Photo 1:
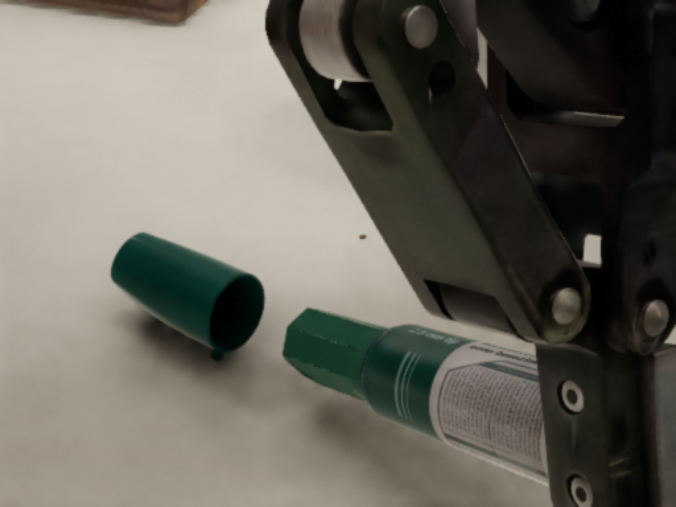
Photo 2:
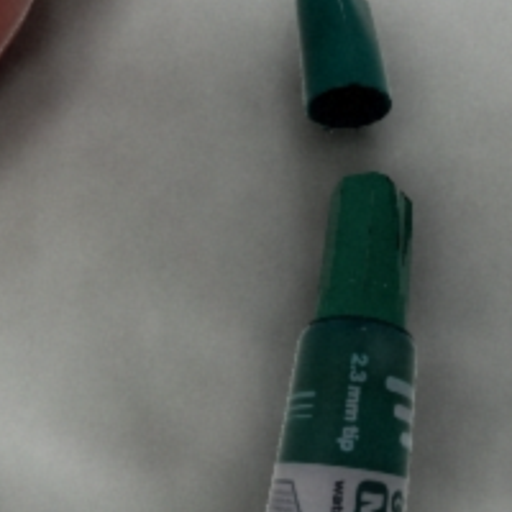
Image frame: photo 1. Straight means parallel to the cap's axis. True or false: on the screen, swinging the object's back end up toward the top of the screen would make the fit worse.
True
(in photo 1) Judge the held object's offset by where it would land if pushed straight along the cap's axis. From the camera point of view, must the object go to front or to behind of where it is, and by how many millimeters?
To front, 2.1 mm
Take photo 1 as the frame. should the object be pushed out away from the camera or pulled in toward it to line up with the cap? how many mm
pulled in toward the camera, 2.1 mm
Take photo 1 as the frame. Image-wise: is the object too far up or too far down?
Too far up
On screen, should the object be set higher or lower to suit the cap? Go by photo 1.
lower
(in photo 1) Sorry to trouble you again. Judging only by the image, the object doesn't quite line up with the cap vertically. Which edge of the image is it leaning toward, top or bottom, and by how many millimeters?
Top, 1.4 mm
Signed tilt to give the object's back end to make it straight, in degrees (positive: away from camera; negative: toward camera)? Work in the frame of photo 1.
+18°
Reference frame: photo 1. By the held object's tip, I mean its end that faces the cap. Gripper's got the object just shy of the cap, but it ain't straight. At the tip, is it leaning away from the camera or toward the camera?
Away
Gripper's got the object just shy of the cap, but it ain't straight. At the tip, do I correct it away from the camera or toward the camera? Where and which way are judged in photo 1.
Toward
